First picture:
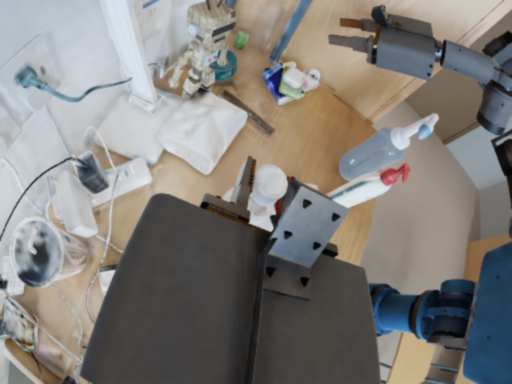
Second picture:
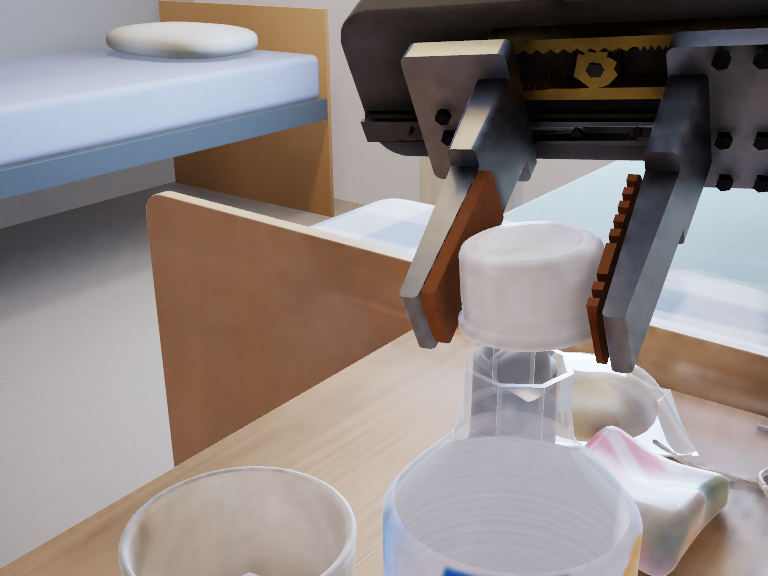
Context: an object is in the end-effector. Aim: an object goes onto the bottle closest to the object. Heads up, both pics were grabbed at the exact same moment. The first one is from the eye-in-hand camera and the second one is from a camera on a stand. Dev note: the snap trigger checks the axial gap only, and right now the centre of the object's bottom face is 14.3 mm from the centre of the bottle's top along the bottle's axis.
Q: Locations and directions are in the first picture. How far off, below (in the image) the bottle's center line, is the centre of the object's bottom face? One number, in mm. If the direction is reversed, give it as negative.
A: -9.8
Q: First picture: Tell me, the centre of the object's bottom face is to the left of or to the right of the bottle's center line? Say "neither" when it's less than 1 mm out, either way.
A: Left
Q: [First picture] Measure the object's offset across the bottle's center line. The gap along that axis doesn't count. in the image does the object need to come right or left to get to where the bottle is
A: right
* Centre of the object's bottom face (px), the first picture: (262, 187)
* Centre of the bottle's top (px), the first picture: (260, 204)
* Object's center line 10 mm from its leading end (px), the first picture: (268, 183)
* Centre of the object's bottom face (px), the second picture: (534, 320)
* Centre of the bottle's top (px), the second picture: (518, 362)
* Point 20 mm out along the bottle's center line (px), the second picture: (522, 276)
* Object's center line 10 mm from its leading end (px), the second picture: (531, 274)
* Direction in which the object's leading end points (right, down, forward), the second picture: [0.12, 0.93, 0.36]
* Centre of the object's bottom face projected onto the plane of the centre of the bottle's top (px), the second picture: (530, 384)
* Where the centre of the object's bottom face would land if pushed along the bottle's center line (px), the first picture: (256, 193)
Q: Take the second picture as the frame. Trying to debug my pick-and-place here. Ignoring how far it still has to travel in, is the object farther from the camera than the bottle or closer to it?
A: Closer
